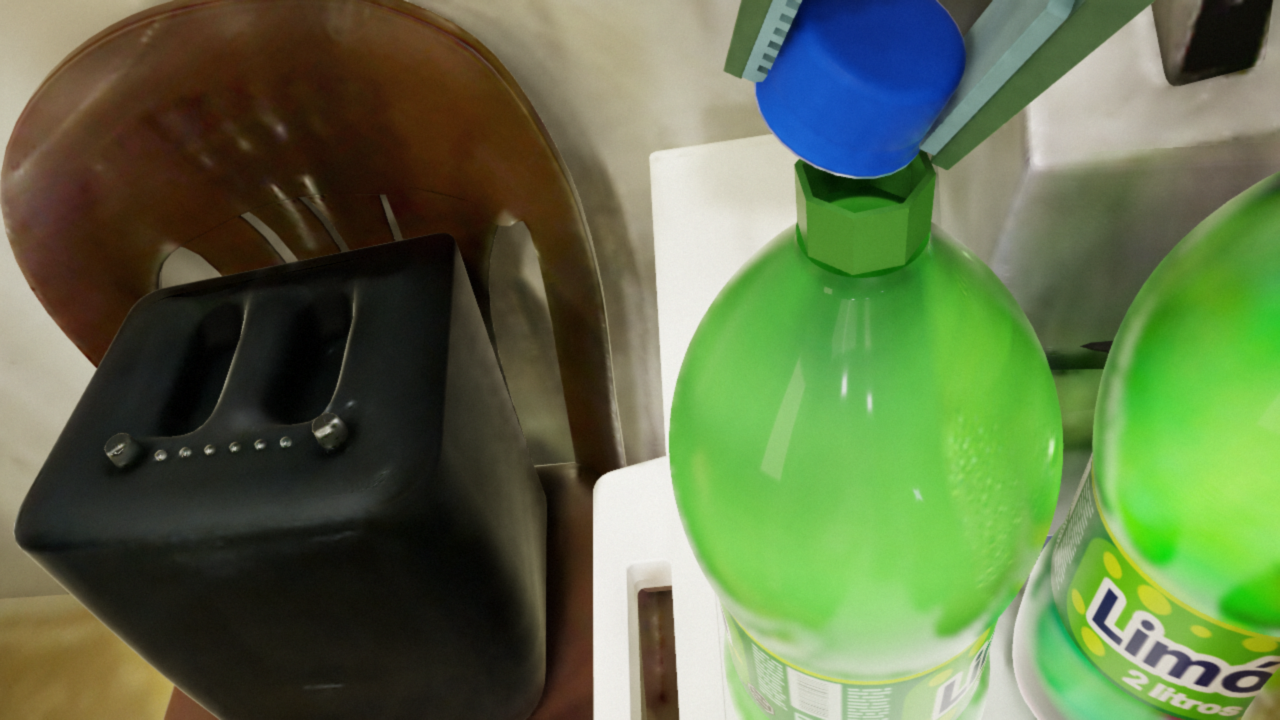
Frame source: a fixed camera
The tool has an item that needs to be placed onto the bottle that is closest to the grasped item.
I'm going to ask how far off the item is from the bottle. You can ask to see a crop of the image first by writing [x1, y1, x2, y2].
[680, 0, 1000, 320]
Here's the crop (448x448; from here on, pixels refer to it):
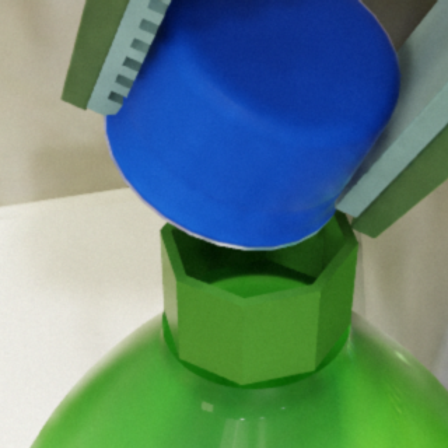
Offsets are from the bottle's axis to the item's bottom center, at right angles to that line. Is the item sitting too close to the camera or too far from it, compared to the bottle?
Too far
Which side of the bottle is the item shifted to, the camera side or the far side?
The far side, 3 mm.
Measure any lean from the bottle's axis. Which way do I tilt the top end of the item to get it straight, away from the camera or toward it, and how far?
Away from the camera, 6 degrees
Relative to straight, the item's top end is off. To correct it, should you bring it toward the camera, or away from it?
away
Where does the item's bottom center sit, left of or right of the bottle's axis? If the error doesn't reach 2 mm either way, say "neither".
Left
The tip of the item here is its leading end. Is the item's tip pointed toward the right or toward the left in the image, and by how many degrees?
Toward the left, 23°
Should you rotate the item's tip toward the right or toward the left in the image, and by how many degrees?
Toward the right, 23°
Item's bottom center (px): [224, 149]
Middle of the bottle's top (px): [257, 236]
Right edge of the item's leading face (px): [341, 179]
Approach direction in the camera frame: [0.16, 0.59, 0.79]
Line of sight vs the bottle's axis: 47°
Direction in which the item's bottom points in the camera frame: [-0.22, 0.46, 0.86]
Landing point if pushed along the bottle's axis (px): [224, 221]
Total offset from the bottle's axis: 5 mm
